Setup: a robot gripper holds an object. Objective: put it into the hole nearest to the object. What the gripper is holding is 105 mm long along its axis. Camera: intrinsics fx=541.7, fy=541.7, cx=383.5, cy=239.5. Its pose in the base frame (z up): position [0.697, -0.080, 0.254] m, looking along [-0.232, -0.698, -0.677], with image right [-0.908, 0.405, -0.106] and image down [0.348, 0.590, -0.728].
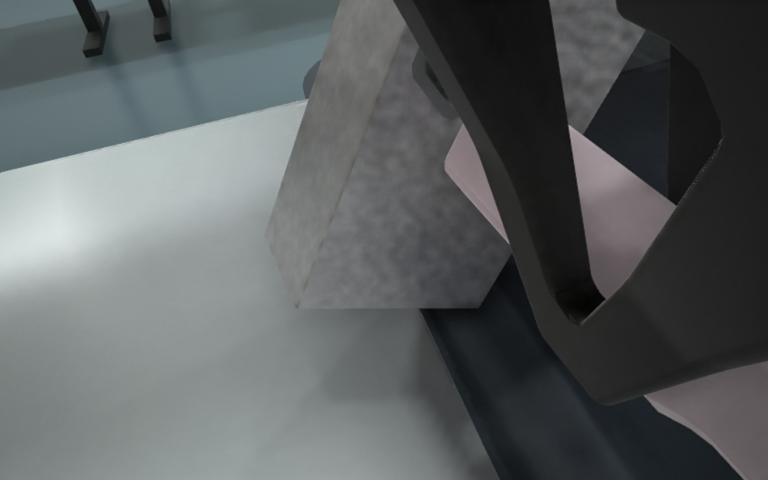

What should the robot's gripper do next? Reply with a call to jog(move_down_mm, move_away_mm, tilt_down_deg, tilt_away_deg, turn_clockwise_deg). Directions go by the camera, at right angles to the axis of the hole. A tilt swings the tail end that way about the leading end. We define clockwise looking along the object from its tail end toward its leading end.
jog(-12.7, 1.2, -2, -1, 0)
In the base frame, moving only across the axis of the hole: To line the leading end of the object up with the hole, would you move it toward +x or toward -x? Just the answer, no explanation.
-x
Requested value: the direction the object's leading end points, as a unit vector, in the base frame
[-0.01, -1.00, 0.03]
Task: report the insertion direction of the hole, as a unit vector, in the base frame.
[0.00, -1.00, 0.00]
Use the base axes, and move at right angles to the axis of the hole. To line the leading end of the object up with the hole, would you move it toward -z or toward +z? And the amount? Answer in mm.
8 mm +z
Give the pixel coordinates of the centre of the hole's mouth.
(478, 51)
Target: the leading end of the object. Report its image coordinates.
(492, 144)
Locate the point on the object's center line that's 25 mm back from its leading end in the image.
(574, 220)
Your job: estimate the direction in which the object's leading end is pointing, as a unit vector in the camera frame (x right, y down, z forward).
[-0.40, -0.62, 0.68]
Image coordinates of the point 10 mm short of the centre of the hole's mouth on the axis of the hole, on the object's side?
(504, 68)
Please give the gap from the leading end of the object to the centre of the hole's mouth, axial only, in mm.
22
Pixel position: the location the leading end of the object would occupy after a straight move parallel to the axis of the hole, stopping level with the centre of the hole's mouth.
(439, 98)
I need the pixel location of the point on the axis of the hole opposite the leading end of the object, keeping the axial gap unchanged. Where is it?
(539, 91)
